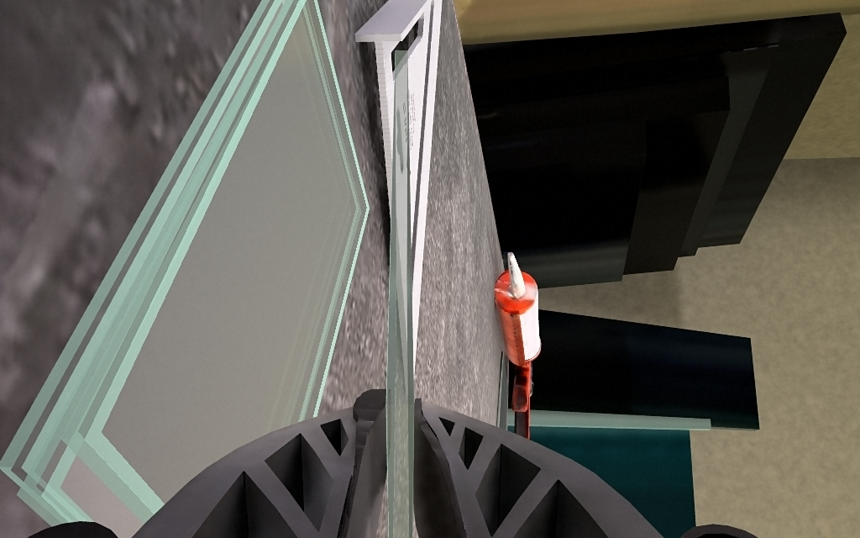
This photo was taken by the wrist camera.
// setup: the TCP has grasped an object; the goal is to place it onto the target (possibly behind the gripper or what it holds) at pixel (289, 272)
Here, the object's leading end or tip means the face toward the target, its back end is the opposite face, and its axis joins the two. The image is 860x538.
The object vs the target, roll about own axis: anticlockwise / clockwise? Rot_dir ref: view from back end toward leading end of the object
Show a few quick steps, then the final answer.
Across its leading end, its midline runs from [392, 159] to [394, 430]
Matched to the target, that would run from [391, 184] to [395, 404]
So it's rolled about 13° clockwise
=> Clockwise
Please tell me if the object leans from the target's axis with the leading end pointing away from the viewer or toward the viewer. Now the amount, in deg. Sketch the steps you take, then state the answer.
Leading end at [393, 313]
10 mm back along its center line: [431, 313]
If it were straight, that would be at [431, 313]
The difference has a component of 1.4 px away from the viewer
At about 0.67 px/mm, that's 1.4 / 0.67 = 2.1 mm
Its back end leans asin(2.1 / 10) = 12° that way, so its leading end points toward the viewer
=> 12° toward
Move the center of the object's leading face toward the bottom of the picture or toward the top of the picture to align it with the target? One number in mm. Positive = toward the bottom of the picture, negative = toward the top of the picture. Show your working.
Leading end at [393, 313], target at [289, 272]
Gap along the axis ≈ 26.5 mm
Pushed straight on, it lands at [297, 312]
Its miss has a component of 40.5 px toward the bottom of the picture
Scale that way ≈ 3.77 px/mm
Offset = 40.5 / 3.77 = 10.7 mm
=> -10.7
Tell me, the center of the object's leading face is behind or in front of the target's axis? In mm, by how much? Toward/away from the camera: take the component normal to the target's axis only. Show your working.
Leading end at [393, 313], target at [289, 272]
Gap along the axis ≈ 26.5 mm
Pushed straight on, it lands at [297, 312]
Its miss has a component of 9.3 px away from the viewer
Scale that way ≈ 1.37 px/mm
Offset = 9.3 / 1.37 = 6.8 mm
=> 6.8 mm behind
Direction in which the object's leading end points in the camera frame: [-1.00, 0.00, -0.04]
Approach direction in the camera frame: [-0.98, 0.00, 0.18]
